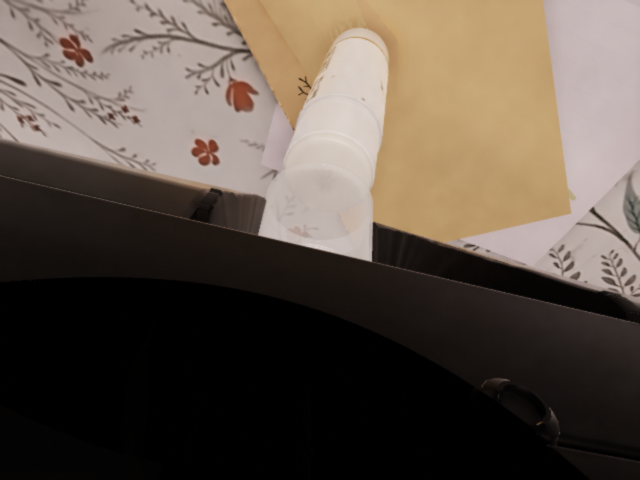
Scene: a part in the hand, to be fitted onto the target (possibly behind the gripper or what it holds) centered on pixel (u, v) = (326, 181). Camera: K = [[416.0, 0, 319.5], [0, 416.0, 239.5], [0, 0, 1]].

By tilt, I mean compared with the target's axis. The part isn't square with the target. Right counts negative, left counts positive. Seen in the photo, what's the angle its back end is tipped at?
-5°

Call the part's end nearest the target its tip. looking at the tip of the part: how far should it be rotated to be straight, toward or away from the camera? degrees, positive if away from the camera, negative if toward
+5°

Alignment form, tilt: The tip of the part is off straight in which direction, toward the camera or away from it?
The tip is off straight by 5° toward the camera.

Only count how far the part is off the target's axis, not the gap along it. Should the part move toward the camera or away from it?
toward
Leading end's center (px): (319, 205)
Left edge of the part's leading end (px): (266, 194)
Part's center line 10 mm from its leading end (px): (315, 234)
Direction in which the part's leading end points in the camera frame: [0.08, -0.73, 0.68]
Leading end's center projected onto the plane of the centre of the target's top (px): (322, 194)
